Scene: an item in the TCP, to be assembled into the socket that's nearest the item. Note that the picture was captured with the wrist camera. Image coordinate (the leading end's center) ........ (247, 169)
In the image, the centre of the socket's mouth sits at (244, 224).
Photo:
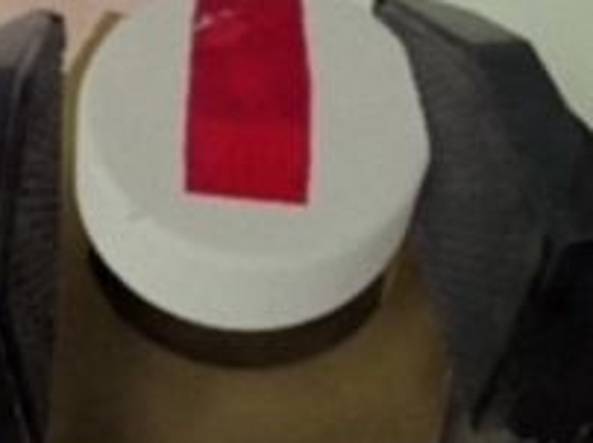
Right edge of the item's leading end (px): (413, 193)
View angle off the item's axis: 30°
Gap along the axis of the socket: 12.4 mm
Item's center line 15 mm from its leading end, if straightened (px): (260, 82)
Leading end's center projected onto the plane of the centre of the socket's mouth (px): (238, 227)
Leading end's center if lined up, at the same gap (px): (254, 166)

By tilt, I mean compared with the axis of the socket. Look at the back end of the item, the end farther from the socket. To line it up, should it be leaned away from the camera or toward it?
Away

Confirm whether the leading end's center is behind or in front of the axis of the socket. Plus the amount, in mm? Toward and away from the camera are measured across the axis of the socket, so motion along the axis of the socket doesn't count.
In front, 0.7 mm
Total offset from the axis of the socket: 1.0 mm
